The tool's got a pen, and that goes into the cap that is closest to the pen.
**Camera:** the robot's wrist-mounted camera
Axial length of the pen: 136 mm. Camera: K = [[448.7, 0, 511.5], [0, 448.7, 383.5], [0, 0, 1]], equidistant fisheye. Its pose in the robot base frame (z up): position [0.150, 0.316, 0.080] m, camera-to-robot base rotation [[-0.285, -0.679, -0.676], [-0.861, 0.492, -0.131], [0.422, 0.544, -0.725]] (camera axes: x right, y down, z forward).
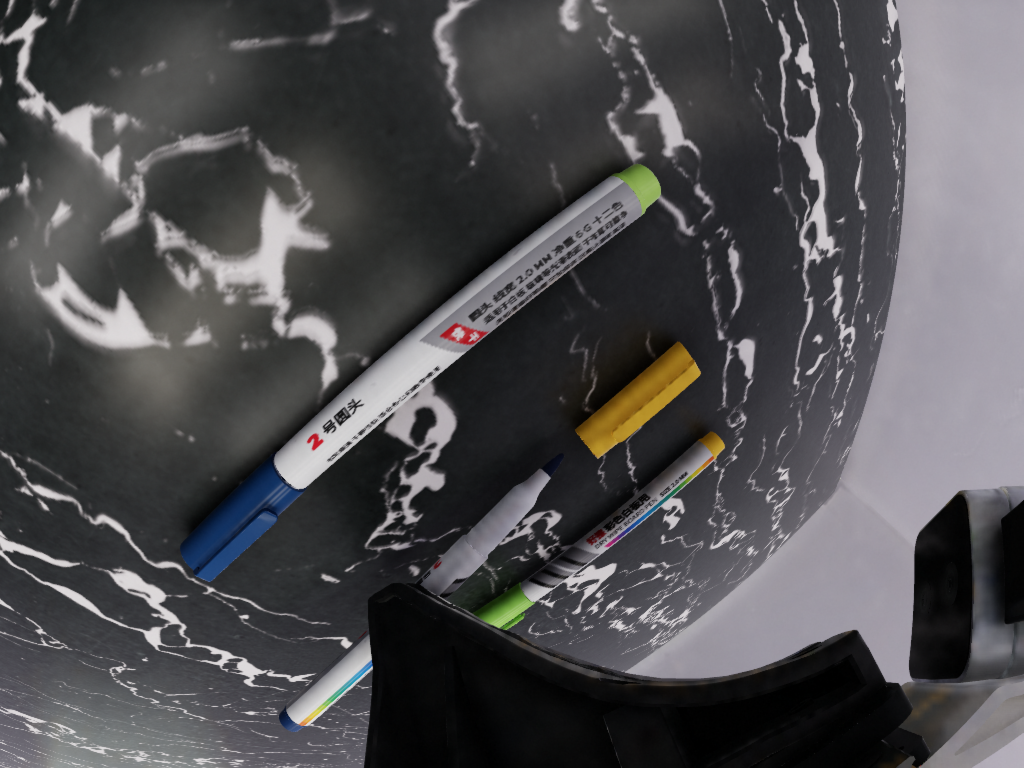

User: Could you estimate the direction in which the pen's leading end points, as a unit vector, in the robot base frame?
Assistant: [0.22, -0.96, -0.19]
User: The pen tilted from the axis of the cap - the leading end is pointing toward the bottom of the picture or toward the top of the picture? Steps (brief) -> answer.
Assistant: Leading end at (563, 453)
50 mm back along its center line: (445, 576)
If it were straight, that would be at (432, 552)
The difference has a component of 26.7 px toward the bottom of the picture
At about 3.33 px/mm, that's 26.7 / 3.33 = 8.0 mm
Its tail end leans asin(8.0 / 50) = 9° that way, so its leading end points toward the top of the picture
Answer: Up
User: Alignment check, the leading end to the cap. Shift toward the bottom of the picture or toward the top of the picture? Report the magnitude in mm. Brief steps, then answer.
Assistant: Leading end at (563, 453), cap at (586, 444)
Gap along the axis ≈ 6.8 mm
Pushed straight in, it lands at (581, 439)
Its miss has a component of 7.0 px toward the top of the picture
Scale that way ≈ 3.45 px/mm
Offset = 7.0 / 3.45 = 2.0 mm
Answer: 2.0 mm down
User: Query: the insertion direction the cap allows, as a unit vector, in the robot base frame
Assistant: [0.22, -0.98, 0.01]
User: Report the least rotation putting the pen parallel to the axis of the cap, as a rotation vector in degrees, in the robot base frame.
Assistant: [-11, -2, 0]
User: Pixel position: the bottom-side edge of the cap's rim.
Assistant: (596, 457)
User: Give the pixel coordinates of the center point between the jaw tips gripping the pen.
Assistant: (431, 586)
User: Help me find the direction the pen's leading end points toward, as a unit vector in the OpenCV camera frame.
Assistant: [0.68, -0.72, 0.11]
